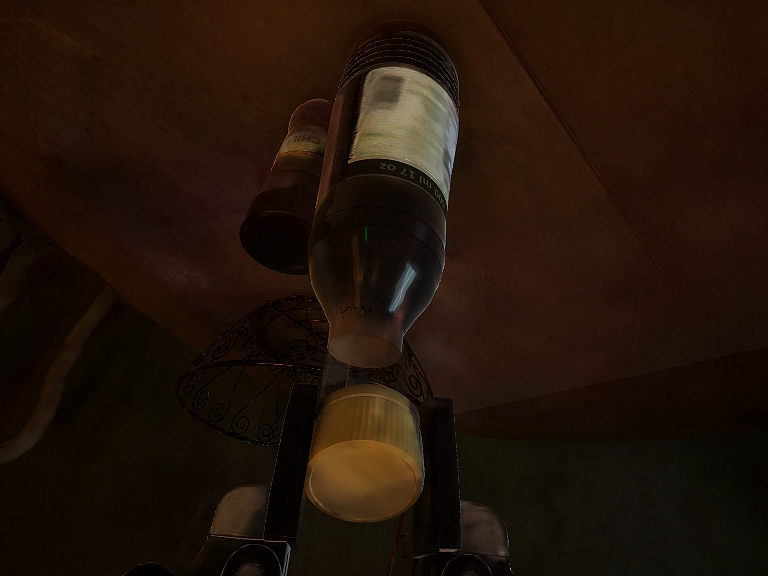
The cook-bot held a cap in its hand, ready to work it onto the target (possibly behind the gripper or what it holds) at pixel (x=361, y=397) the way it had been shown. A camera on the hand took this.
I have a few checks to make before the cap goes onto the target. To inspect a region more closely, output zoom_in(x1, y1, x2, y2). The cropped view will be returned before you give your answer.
zoom_in(270, 330, 440, 500)
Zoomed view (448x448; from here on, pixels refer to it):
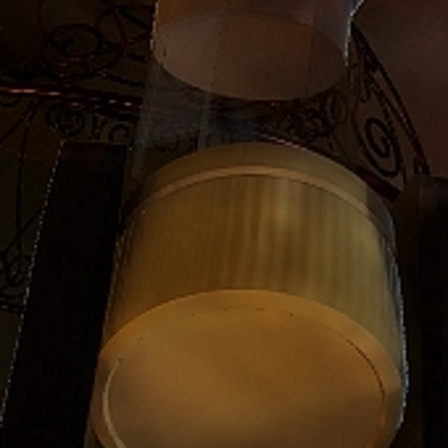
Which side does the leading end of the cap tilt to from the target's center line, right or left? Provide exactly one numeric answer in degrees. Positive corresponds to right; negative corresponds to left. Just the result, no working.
-2
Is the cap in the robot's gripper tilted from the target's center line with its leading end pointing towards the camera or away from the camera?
away
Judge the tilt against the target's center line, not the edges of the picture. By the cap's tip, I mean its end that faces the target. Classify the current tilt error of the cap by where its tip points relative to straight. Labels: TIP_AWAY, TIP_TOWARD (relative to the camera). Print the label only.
TIP_AWAY
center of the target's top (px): (241,177)
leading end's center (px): (254,256)
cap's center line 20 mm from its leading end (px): (245,412)
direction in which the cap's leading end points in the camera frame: [0.01, -0.45, 0.89]
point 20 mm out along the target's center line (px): (220,354)
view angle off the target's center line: 69°
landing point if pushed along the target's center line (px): (263,180)
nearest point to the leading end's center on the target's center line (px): (232,253)
